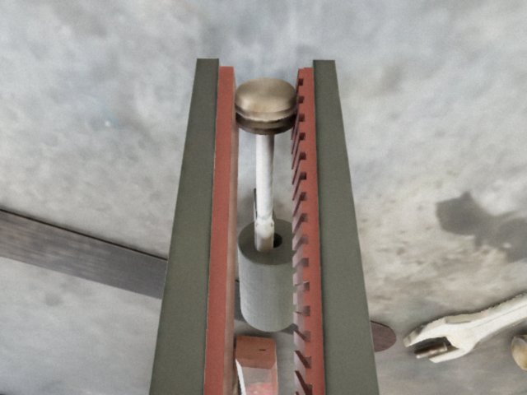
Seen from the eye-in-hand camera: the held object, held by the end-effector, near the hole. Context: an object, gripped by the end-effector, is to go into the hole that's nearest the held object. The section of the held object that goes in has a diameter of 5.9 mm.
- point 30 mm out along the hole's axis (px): [273, 165]
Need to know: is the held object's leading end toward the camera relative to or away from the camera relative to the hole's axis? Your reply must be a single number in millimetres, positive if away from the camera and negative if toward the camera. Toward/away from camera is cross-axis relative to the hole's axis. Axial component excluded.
-4
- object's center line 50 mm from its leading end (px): [265, 111]
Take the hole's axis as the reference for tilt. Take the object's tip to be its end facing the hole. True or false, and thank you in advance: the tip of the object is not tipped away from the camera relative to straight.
False
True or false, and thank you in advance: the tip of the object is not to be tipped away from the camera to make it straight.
True
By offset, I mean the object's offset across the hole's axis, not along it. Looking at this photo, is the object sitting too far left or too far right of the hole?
It's sitting too far left.
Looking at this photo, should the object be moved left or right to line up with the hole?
It should be moved right.
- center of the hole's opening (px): [271, 240]
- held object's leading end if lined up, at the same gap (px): [271, 236]
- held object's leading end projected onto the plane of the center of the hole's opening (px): [264, 248]
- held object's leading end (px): [264, 245]
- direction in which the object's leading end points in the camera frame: [0.00, 0.72, 0.70]
